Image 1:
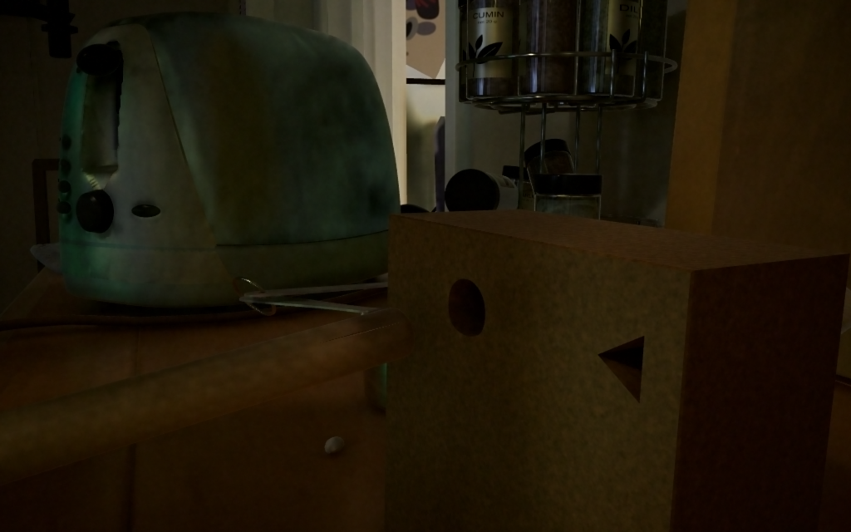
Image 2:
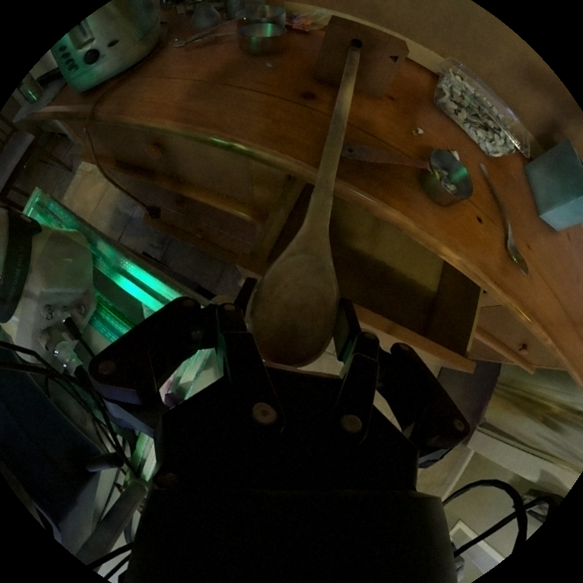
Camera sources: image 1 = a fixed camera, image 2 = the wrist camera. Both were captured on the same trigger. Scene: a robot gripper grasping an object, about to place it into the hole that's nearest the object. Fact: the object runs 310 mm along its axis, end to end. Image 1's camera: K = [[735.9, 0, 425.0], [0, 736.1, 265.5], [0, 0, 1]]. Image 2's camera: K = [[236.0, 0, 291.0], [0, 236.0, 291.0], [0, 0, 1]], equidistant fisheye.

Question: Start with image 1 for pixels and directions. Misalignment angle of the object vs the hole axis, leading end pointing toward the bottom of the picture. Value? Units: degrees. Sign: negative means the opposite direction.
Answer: -7
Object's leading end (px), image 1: (406,330)
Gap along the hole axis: 15.0 mm

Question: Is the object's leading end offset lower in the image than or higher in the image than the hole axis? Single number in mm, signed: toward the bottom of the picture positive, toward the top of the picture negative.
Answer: 2.9

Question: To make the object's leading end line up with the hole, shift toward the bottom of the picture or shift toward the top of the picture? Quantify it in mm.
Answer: 2.9 mm up
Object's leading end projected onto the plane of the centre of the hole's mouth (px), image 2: (355,45)
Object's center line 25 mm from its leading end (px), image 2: (352,59)
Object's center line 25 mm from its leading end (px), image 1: (292,363)
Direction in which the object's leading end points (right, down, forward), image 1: [0.84, -0.20, 0.50]
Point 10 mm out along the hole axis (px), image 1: (426,313)

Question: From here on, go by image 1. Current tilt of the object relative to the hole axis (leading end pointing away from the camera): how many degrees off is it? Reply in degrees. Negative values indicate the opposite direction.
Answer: -2
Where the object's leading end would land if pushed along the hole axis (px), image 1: (466,322)
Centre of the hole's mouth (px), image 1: (466,309)
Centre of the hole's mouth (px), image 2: (356,43)
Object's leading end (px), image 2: (355,49)
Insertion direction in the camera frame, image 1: [0.85, -0.07, 0.53]
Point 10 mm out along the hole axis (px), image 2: (355,46)
